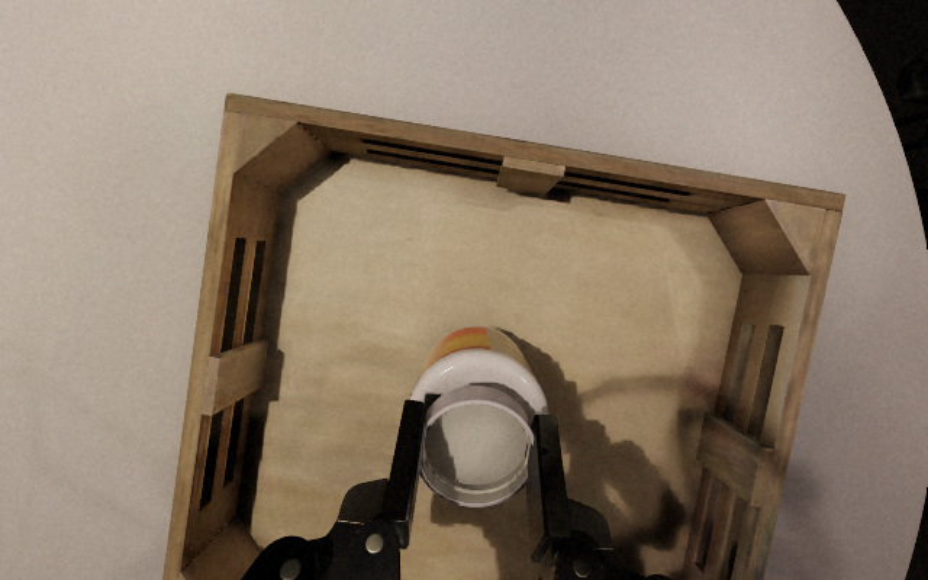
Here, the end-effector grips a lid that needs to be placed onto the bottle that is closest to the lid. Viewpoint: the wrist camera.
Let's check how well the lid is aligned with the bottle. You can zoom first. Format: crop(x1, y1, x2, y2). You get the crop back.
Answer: crop(350, 260, 610, 520)
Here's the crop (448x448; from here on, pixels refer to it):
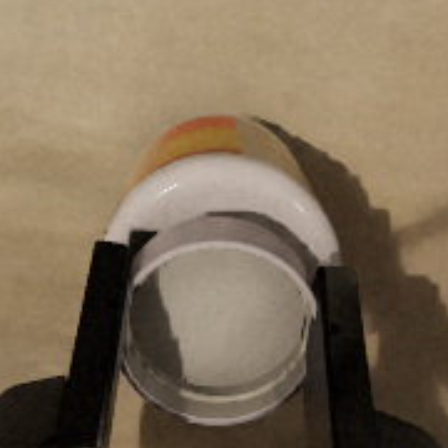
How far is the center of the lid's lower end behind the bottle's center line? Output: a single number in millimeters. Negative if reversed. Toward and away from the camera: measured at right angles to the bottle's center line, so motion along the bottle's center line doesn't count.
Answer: 1
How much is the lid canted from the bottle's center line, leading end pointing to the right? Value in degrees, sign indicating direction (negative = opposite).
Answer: 0
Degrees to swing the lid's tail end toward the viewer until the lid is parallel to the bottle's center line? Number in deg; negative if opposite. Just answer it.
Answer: 11
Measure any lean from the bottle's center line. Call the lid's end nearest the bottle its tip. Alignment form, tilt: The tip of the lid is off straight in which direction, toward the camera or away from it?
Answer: The tip is off straight by 11° toward the camera.
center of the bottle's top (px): (220, 285)
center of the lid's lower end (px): (216, 302)
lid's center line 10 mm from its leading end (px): (217, 332)
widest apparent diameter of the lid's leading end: 191 px
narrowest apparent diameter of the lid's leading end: 168 px
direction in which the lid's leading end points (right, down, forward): [0.00, -0.23, 0.97]
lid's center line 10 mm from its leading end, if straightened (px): (216, 323)
